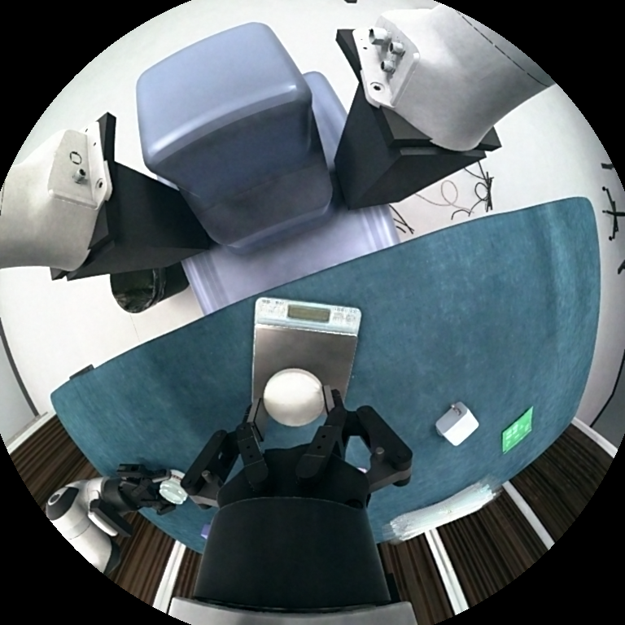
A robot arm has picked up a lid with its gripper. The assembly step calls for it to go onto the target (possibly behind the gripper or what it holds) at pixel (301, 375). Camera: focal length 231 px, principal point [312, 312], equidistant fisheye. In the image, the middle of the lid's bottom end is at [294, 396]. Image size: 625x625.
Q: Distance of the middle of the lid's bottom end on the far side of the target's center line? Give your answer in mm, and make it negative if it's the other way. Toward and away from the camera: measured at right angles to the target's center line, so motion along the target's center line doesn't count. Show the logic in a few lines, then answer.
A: Leading end at [294, 396], target at [301, 375]
Gap along the axis ≈ 29.0 mm
Pushed straight on, it lands at [295, 380]
Its miss has a component of 5.6 px away from the camera
Scale that way ≈ 0.83 px/mm
Offset = 5.6 / 0.83 = 6.7 mm
=> 6.7
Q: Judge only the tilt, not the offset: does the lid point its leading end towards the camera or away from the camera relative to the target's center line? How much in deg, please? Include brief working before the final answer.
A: If it were straight, the lid would be seen about 34° from end-on
It's seen about 25° from end-on
Its rear end leans 34 - 25 = 9° towards the camera, so its leading end points away from the camera
=> Away, 9°
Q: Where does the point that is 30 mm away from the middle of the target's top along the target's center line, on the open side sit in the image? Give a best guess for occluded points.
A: [301, 391]
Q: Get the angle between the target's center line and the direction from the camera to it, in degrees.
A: 29°
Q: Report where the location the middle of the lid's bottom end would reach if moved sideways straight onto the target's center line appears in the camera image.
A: [301, 390]
